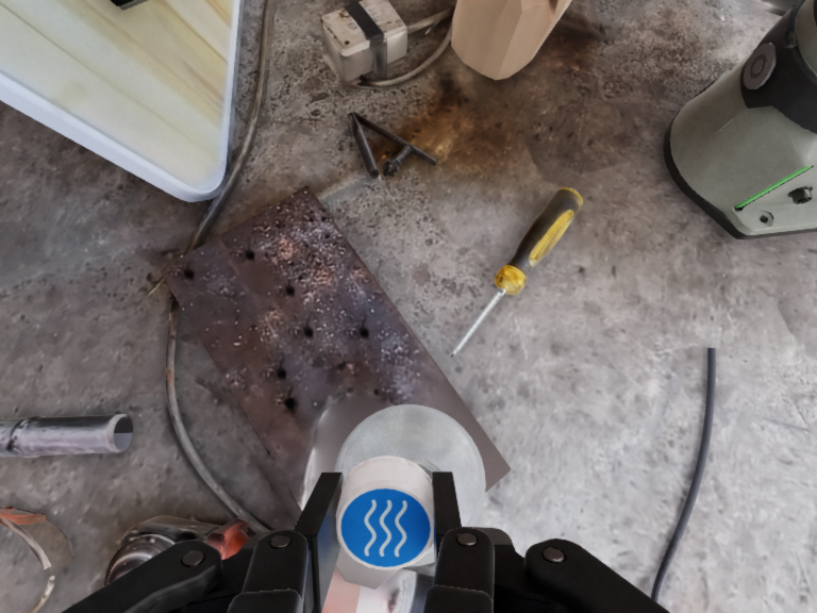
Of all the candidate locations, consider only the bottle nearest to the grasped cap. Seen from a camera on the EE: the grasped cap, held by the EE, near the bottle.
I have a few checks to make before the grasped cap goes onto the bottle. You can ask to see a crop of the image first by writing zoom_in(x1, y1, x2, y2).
zoom_in(290, 400, 500, 610)
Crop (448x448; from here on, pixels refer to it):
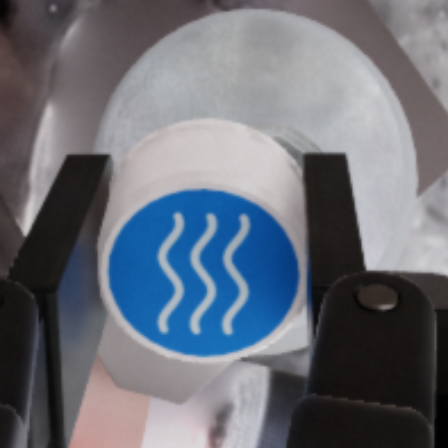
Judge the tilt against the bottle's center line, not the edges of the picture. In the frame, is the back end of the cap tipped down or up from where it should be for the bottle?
down
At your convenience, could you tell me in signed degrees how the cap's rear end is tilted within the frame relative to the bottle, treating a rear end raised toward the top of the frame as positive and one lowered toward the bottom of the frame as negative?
-27°
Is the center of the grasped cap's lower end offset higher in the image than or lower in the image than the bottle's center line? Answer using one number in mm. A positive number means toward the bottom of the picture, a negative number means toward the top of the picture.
-1.0
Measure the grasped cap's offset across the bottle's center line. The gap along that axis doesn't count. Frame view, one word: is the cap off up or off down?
up
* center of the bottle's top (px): (266, 210)
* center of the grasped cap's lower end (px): (208, 213)
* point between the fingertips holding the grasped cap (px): (209, 213)
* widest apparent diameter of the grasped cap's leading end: 208 px
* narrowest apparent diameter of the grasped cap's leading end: 183 px
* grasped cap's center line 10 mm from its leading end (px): (204, 255)
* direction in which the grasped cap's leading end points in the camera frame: [0.02, -0.21, 0.98]
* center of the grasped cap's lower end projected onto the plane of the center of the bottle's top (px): (209, 204)
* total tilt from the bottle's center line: 27 degrees
